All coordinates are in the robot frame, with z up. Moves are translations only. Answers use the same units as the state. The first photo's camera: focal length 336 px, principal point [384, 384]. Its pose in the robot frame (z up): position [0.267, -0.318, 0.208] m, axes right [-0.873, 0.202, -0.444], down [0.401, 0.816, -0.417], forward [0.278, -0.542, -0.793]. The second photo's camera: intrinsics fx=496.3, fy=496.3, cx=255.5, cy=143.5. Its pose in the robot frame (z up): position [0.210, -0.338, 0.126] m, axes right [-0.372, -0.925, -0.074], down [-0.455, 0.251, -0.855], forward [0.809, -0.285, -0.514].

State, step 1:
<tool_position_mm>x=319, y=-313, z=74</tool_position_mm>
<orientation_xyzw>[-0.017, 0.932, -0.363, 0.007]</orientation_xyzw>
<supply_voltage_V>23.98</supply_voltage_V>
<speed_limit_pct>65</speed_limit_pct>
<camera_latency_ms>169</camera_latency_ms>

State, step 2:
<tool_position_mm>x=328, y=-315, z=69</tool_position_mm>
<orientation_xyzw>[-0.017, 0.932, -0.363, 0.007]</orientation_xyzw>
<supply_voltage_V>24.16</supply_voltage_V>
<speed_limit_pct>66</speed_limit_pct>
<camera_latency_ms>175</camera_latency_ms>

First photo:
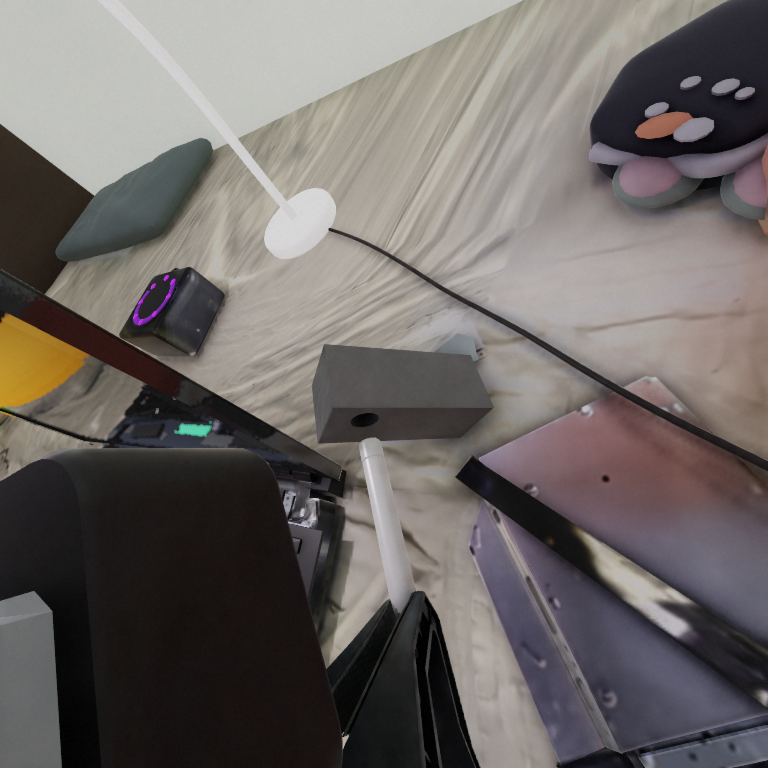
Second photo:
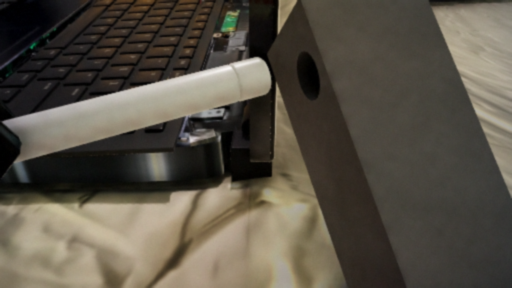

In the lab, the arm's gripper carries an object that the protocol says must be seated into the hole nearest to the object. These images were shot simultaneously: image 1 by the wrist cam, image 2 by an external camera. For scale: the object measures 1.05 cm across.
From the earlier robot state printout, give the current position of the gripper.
x=328, y=-315, z=69
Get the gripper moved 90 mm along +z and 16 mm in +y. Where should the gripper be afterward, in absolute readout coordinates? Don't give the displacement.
x=328, y=-299, z=159
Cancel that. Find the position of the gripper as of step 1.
x=319, y=-313, z=74
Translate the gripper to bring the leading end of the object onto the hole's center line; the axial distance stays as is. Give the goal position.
x=330, y=-315, z=64
